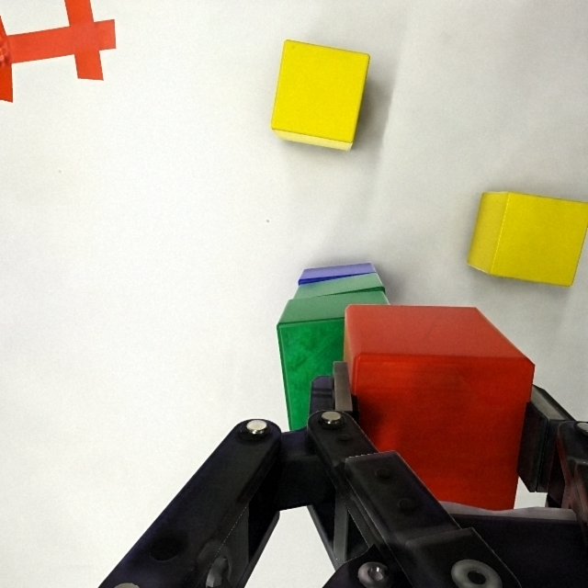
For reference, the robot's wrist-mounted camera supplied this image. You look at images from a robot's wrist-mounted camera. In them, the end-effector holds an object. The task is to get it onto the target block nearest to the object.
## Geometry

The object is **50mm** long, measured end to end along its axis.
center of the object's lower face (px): (407, 365)
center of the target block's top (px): (341, 376)
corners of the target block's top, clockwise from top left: (275, 323), (396, 312), (405, 427), (289, 435)
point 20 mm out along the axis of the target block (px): (341, 395)
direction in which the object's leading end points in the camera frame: [0.06, -0.26, 0.96]
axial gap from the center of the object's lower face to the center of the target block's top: 9.7 mm
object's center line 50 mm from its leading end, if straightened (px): (433, 424)
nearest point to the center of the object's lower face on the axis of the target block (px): (341, 385)
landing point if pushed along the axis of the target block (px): (403, 357)
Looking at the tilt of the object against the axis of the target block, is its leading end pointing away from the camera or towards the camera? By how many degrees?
towards, 5°
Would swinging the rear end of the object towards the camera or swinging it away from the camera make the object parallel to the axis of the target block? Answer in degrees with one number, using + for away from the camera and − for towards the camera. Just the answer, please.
-5
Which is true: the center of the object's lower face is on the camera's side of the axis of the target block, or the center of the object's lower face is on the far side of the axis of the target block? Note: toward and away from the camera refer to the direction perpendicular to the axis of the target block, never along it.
camera's side
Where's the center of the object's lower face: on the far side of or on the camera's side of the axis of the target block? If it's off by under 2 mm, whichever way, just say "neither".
camera's side
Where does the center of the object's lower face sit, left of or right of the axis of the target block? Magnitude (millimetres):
right, 26.6 mm
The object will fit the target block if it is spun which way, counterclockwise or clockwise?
counterclockwise
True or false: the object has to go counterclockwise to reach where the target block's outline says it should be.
True.
